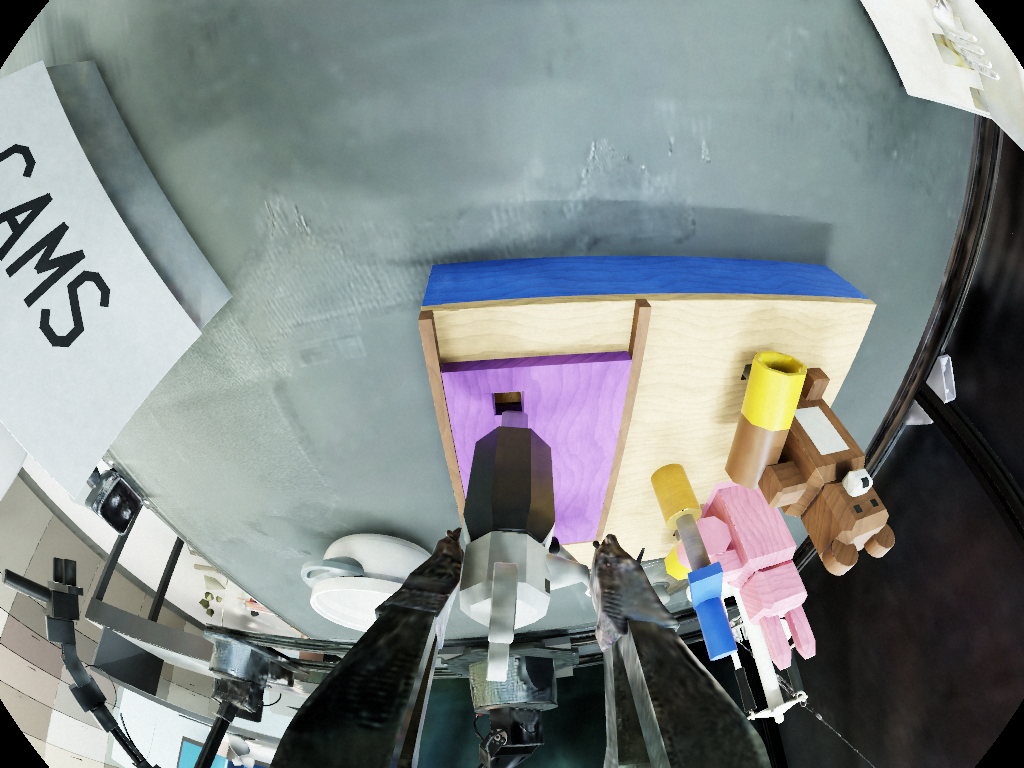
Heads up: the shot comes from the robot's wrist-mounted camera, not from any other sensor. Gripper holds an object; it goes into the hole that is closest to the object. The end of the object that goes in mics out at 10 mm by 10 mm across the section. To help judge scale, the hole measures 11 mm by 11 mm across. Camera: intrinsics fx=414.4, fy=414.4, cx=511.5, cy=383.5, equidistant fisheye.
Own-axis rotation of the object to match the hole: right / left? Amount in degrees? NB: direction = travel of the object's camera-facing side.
Left, 6°
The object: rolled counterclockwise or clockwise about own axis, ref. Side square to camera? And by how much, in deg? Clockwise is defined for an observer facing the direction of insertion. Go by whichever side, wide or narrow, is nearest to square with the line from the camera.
Clockwise, 1°
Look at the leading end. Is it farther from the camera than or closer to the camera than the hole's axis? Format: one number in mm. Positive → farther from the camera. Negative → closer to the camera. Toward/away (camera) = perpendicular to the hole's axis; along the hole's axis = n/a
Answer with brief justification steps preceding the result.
Leading end at (514, 418), hole at (508, 404)
Gap along the axis ≈ 3.6 mm
Pushed straight in, it lands at (513, 411)
Its miss has a component of 8.2 px farther from the camera
Scale that way ≈ 1.84 px/mm
Offset = 8.2 / 1.84 = 4.5 mm
So: 4.5
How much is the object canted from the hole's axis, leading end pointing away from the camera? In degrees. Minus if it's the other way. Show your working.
Leading end at (514, 418)
50 mm back along its center line: (509, 510)
If it were straight, that would be at (525, 525)
The difference has a component of 14.0 px closer to the camera
At about 1.71 px/mm, that's 14.0 / 1.71 = 8.2 mm
Its back end leans asin(8.2 / 50) = 9° that way, so its leading end points farther from the camera
So: 9
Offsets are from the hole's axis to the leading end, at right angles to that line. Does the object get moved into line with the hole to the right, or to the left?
left
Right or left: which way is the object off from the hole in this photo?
It's off to the right.
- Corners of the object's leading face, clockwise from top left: (504, 408), (525, 410), (523, 427), (503, 425)
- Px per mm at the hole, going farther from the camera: 1.9
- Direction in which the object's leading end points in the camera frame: [0.04, -0.50, 0.87]
